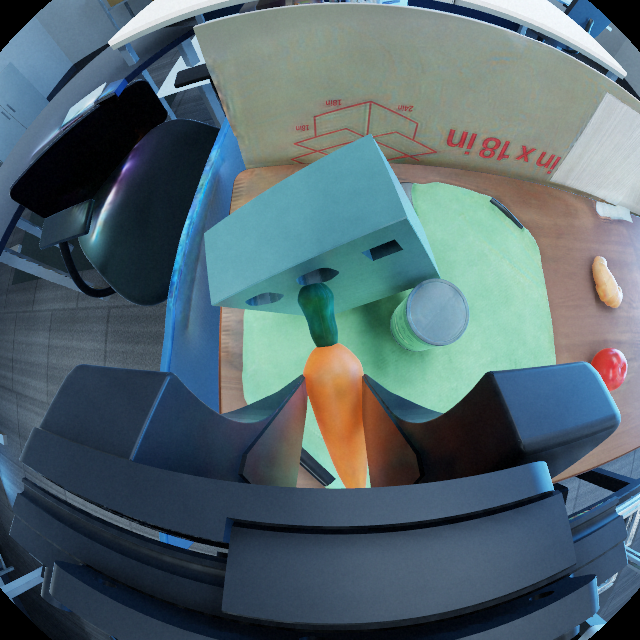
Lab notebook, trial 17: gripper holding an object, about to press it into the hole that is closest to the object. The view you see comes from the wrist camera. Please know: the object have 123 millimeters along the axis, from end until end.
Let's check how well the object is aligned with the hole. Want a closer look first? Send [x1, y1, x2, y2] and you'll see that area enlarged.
[200, 230, 380, 410]
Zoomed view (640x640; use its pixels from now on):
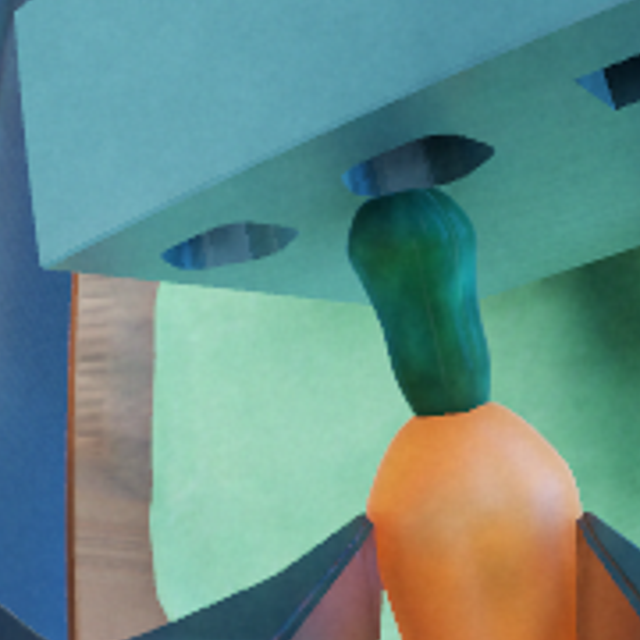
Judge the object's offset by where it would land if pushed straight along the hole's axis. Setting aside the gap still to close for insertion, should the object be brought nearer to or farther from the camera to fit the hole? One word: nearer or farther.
nearer
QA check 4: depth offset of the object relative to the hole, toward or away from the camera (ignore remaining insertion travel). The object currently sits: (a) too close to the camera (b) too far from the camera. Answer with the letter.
b
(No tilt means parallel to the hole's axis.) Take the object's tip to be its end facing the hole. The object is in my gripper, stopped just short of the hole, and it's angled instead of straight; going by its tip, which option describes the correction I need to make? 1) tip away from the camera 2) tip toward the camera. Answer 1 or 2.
1
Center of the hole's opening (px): (419, 166)
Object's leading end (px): (397, 192)
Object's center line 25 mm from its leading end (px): (440, 373)
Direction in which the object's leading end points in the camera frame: [-0.23, -0.97, -0.04]
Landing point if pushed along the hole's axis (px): (395, 180)
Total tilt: 12°
